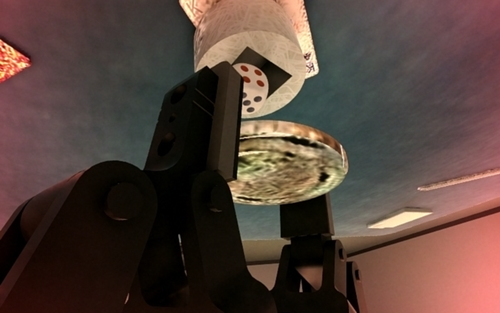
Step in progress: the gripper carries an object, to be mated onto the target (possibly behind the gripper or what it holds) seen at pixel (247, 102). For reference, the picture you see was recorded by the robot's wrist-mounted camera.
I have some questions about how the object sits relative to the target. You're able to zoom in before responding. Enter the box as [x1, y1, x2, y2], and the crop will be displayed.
[170, 30, 410, 270]
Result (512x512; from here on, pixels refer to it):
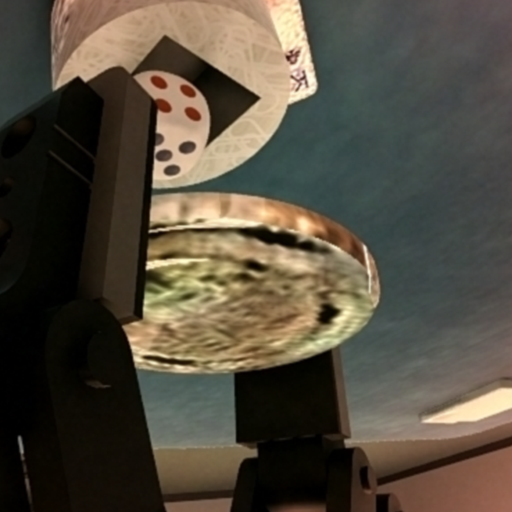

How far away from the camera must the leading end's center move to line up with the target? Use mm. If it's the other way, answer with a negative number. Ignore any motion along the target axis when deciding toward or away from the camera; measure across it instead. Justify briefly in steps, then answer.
Leading end at (198, 297), target at (164, 155)
Gap along the axis ≈ 37.3 mm
Pushed straight on, it lands at (171, 142)
Its miss has a component of 11.3 px nearer to the camera
Scale that way ≈ 3.24 px/mm
Offset = 11.3 / 3.24 = 3.5 mm
Final answer: 3.5

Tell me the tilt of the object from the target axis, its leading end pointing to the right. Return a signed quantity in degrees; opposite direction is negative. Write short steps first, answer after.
Leading end at (198, 297)
10 mm back along its center line: (198, 350)
If it were straight, that would be at (208, 350)
The difference has a component of 9.3 px to the left
At about 5.95 px/mm, that's 9.3 / 5.95 = 1.6 mm
Its tail end leans asin(1.6 / 10) = 9° that way, so its leading end points to the right
Final answer: 9
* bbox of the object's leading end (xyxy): [26, 192, 376, 358]
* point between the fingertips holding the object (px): (203, 220)
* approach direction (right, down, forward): [-0.13, -0.85, 0.51]
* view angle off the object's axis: 63°
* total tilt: 9°
